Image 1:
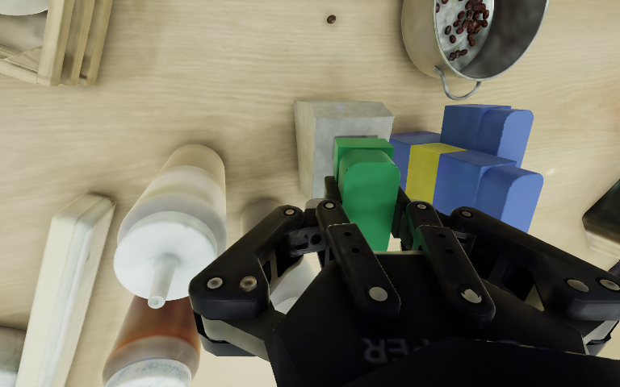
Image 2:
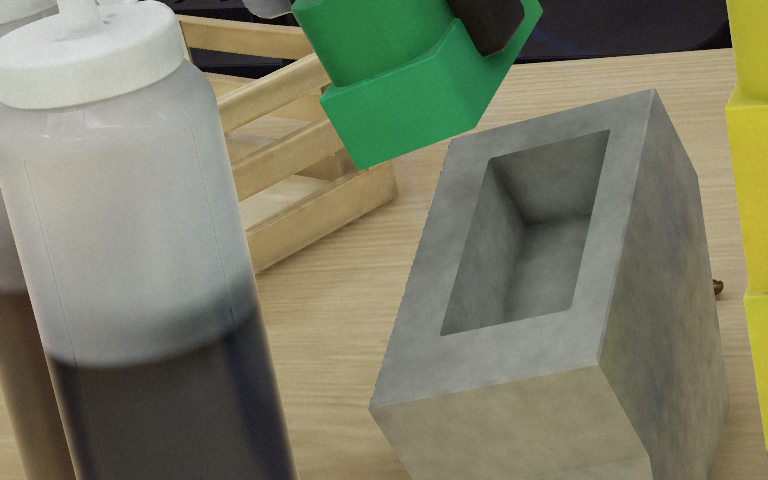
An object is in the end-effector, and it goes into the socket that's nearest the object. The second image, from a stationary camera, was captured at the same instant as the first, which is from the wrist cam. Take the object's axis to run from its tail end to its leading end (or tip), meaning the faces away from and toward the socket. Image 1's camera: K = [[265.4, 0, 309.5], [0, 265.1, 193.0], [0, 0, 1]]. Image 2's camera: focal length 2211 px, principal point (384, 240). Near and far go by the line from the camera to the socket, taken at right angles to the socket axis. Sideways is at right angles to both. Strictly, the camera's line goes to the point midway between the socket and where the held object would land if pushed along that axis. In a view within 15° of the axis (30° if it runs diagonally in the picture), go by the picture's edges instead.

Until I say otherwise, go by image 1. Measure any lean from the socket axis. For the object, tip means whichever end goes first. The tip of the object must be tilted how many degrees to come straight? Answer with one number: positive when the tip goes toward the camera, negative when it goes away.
+13°
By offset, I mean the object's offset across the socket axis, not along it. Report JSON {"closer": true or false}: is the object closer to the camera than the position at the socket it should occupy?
{"closer": true}
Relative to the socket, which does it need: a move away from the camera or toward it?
away
